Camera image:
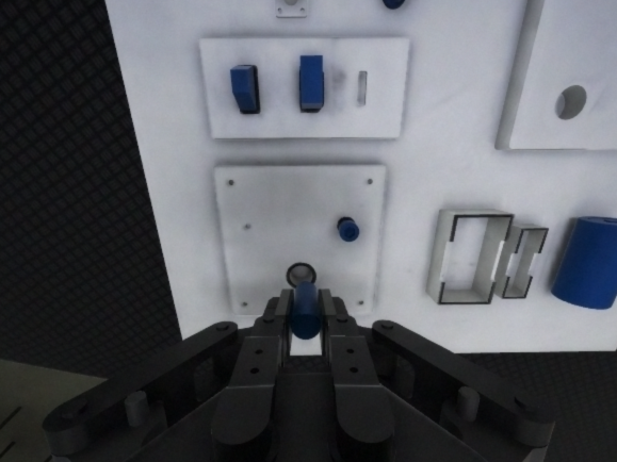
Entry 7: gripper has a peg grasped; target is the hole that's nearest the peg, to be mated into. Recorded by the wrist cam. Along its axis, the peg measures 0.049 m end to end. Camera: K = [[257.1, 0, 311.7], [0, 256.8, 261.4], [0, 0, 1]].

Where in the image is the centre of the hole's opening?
(301, 276)
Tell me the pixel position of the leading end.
(306, 291)
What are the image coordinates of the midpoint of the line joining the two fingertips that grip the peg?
(305, 308)
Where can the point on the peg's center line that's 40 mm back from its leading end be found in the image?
(305, 318)
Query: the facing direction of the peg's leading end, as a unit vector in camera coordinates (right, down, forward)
[-0.02, -0.26, 0.97]
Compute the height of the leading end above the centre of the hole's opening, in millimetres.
13.8 mm
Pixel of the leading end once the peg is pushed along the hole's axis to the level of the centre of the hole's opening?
(306, 283)
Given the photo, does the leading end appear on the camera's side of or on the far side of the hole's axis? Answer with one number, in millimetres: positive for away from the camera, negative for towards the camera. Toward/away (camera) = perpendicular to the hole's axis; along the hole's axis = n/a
+5.3
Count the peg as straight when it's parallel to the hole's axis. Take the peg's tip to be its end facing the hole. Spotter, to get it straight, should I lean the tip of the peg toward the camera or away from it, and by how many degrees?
Toward the camera, 6°
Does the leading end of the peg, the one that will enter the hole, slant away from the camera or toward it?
away
